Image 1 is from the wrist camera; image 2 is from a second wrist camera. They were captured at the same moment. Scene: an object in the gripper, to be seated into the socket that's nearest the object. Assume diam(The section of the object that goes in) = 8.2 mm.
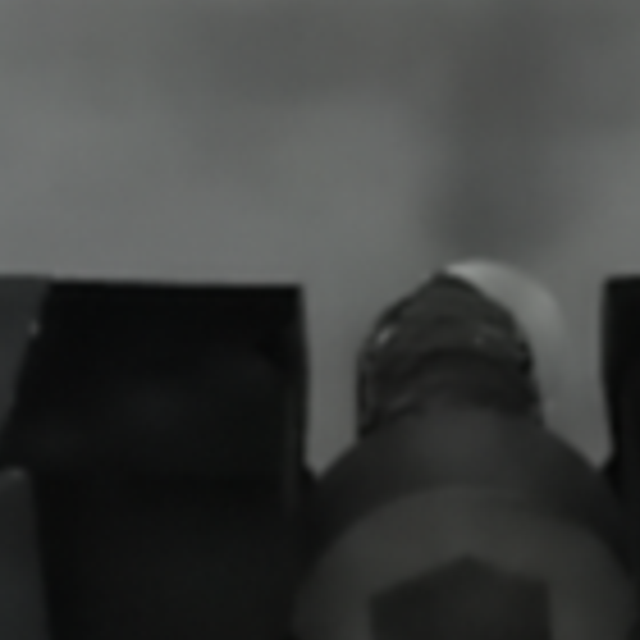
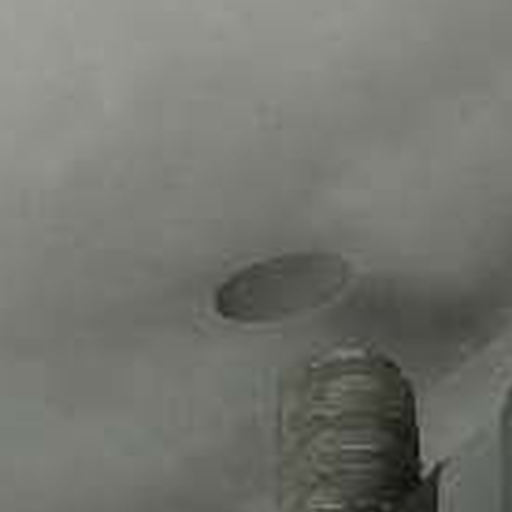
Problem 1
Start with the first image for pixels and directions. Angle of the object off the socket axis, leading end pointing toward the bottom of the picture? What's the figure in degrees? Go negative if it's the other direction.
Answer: -21
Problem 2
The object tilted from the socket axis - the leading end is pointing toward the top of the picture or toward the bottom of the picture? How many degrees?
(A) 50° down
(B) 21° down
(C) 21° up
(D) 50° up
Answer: C
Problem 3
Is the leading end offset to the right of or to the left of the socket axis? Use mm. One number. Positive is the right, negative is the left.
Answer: -3.5
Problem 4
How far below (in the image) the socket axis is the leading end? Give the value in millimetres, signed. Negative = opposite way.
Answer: 0.5
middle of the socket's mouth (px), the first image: (478, 348)
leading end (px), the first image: (444, 361)
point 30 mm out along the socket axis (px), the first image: (638, 357)
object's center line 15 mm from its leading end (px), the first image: (455, 492)
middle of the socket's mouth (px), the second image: (284, 291)
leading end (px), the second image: (345, 394)
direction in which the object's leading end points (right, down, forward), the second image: [-0.06, -0.66, 0.75]
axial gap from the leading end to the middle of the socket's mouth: 8.9 mm
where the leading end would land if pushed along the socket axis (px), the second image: (311, 263)
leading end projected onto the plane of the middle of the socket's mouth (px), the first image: (410, 357)
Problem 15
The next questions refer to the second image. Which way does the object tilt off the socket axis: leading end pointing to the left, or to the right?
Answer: right
